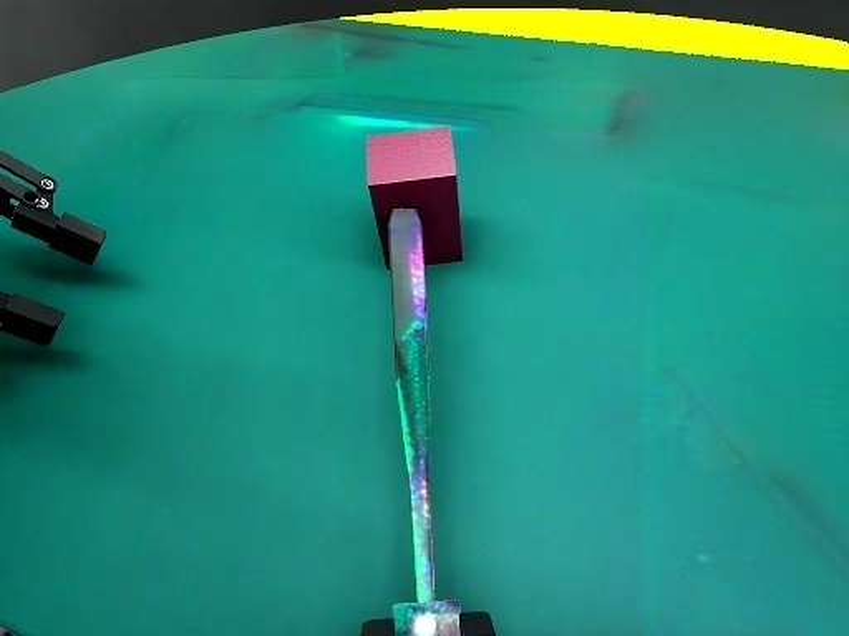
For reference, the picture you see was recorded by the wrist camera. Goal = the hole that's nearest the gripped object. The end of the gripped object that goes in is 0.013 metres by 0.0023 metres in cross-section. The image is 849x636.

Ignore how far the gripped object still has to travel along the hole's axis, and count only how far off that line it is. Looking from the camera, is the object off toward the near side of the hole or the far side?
Near side
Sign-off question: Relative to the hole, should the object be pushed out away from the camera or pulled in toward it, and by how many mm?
Out away from the camera, 1.5 mm
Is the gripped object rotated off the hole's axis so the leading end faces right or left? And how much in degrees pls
0 degrees
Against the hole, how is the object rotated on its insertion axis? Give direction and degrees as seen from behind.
Clockwise 6°
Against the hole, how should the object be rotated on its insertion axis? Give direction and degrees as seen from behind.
Anticlockwise 6°
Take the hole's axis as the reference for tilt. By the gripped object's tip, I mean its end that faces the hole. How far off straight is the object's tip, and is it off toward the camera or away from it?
2°, toward the camera
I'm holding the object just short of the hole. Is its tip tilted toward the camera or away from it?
Toward the camera.
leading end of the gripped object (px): (403, 210)
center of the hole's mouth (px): (403, 211)
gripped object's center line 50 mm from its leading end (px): (409, 314)
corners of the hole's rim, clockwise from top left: (384, 210), (421, 205), (422, 212), (386, 216)
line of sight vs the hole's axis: 43 degrees
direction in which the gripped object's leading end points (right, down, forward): [-0.06, -0.82, 0.57]
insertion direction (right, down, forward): [-0.06, -0.79, 0.60]
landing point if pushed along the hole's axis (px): (403, 208)
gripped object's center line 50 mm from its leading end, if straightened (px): (410, 311)
